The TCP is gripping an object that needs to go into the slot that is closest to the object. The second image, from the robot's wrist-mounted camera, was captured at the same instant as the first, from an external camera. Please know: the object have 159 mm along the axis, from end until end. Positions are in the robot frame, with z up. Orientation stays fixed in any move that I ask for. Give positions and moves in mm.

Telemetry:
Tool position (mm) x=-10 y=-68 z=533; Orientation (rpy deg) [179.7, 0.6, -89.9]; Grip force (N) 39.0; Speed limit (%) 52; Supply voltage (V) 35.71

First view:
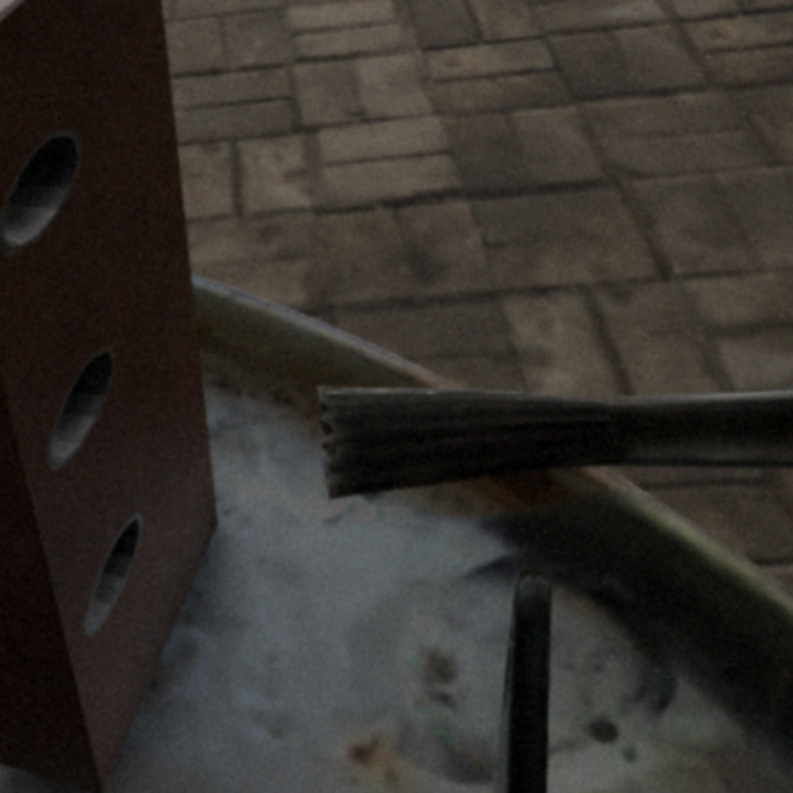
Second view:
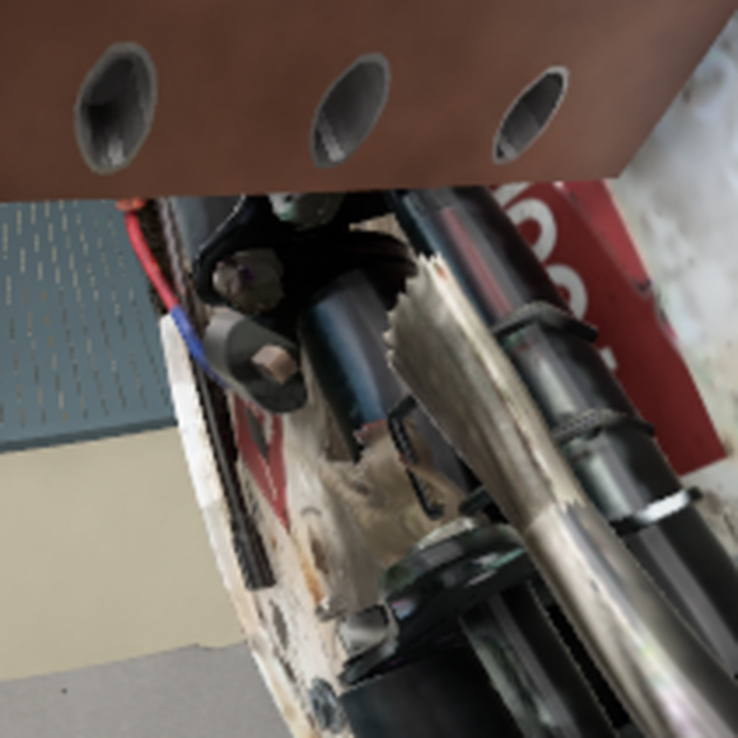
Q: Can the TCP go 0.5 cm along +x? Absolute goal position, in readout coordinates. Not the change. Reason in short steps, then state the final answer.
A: Now at x=-10 y=-68 z=533
Move by x=5 y=0 z=0
x: -10 + 5 = -5
y: -68 + 0 = -68
z: 533 + 0 = 533
Answer: x=-5 y=-68 z=533

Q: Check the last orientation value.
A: [179.7, 0.6, -89.9]
